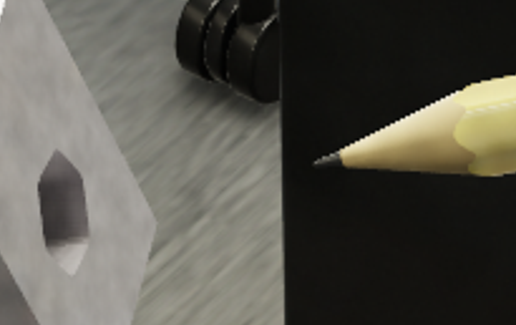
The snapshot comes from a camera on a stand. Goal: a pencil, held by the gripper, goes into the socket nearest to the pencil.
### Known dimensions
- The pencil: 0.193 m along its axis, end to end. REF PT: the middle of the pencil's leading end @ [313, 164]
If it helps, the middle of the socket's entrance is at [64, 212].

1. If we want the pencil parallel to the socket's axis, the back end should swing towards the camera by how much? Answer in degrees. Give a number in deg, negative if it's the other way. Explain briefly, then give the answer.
Leading end at [313, 164]
10 mm back along its center line: [417, 143]
If it were straight, that would be at [419, 153]
The difference has a component of 0.0 px further from the camera
At about 3.73 px/mm, that's 0.0 / 3.73 = 0.0 mm
Its back end leans asin(0.0 / 10) = 0° that way
Final answer: 0
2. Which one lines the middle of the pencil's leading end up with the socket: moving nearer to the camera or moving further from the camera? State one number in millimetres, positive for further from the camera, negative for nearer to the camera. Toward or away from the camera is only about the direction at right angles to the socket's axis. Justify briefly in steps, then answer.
Leading end at [313, 164], socket at [64, 212]
Gap along the axis ≈ 24.4 mm
Pushed straight in, it lands at [65, 191]
Its miss has a component of 4.1 px further from the camera
Scale that way ≈ 4.33 px/mm
Offset = 4.1 / 4.33 = 0.9 mm
Final answer: -0.9
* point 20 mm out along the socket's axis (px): [266, 191]
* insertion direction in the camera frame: [-0.86, 0.12, 0.50]
